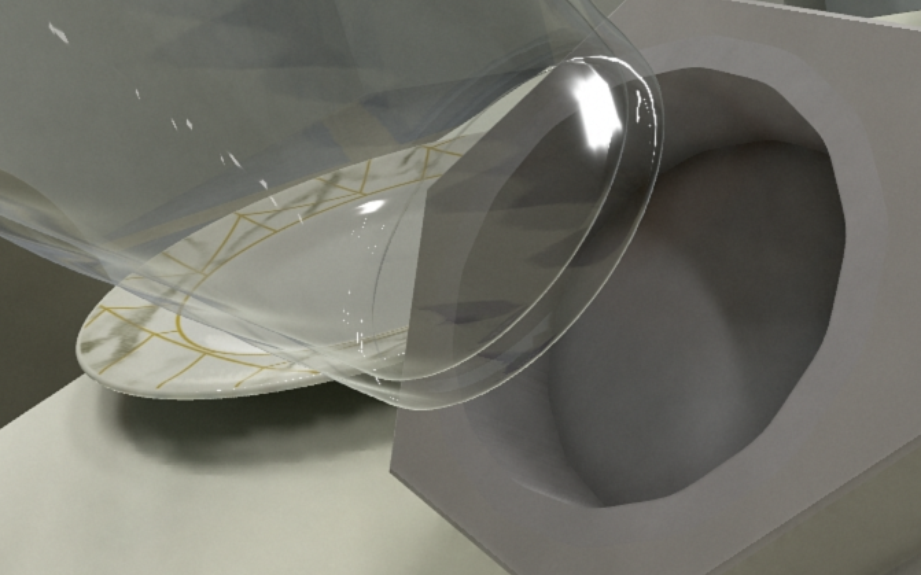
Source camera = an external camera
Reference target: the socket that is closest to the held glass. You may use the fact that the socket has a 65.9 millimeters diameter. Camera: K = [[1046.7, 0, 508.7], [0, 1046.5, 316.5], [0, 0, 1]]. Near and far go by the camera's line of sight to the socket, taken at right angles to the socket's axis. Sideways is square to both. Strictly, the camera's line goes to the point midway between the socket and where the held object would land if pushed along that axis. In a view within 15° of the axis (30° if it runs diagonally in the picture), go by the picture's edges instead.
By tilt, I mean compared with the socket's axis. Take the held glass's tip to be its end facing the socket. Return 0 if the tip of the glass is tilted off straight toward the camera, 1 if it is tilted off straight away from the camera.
0
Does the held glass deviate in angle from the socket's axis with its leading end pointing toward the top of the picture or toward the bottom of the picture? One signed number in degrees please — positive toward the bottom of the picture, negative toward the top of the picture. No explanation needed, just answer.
5.3
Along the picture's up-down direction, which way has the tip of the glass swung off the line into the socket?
Downward
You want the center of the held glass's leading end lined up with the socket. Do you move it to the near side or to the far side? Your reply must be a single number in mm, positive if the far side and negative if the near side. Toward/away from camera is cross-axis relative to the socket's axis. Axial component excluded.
-8
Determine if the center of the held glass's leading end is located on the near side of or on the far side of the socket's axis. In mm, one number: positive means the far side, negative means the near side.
8
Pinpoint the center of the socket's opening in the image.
[622, 277]
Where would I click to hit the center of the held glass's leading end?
[498, 220]
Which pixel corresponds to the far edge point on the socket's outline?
[492, 201]
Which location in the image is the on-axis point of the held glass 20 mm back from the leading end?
[386, 138]
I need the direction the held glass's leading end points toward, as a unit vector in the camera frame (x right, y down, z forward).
[0.69, 0.46, 0.56]
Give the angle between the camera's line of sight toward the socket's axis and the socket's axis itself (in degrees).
41.3
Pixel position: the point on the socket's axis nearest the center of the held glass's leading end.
[539, 227]
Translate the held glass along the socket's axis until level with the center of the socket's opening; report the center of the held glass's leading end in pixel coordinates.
[581, 269]
